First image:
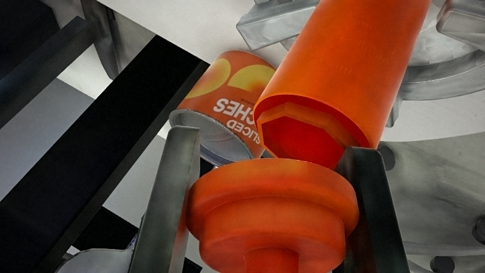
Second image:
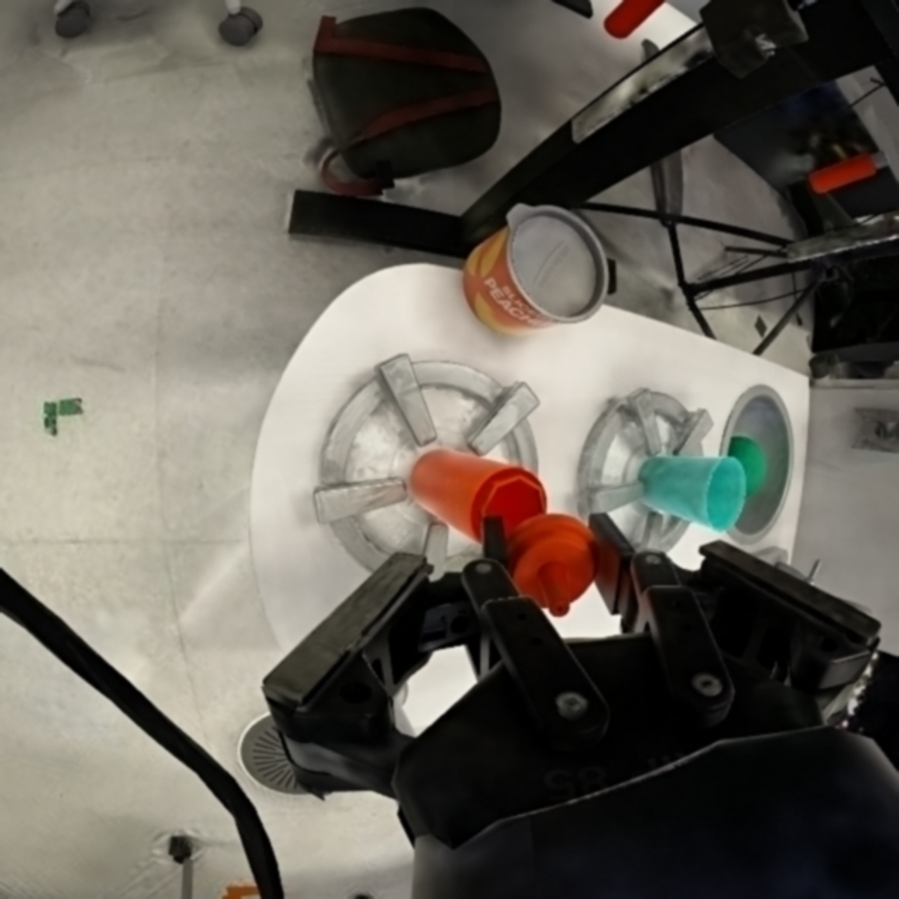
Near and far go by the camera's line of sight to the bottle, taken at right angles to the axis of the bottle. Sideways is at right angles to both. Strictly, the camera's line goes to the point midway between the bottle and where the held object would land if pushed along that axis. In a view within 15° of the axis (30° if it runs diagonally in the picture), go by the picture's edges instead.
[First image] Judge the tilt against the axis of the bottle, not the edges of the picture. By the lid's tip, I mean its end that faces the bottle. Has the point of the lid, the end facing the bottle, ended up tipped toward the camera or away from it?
Away from it
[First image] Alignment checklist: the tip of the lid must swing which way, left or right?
right
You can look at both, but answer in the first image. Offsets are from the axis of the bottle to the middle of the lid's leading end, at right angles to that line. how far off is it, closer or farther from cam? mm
closer, 11.9 mm
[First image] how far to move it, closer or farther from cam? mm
farther, 11.9 mm
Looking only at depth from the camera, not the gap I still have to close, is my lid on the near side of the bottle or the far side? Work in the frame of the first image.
It's on the near side.
